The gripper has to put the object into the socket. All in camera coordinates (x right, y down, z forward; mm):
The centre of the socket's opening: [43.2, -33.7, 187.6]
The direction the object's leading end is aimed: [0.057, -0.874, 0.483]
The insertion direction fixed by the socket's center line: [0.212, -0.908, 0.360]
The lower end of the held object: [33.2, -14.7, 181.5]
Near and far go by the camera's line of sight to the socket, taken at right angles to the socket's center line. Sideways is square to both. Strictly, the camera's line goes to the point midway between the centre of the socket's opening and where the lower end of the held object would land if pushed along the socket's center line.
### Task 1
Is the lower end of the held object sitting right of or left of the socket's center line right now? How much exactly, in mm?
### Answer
left, 5.7 mm

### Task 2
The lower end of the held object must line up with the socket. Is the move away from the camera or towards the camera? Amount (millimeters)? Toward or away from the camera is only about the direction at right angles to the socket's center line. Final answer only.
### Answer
towards, 0.8 mm

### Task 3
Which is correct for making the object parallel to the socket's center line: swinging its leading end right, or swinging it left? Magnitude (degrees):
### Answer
right, 9.6°

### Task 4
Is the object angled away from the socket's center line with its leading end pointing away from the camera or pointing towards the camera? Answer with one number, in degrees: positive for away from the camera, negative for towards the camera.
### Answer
6.3
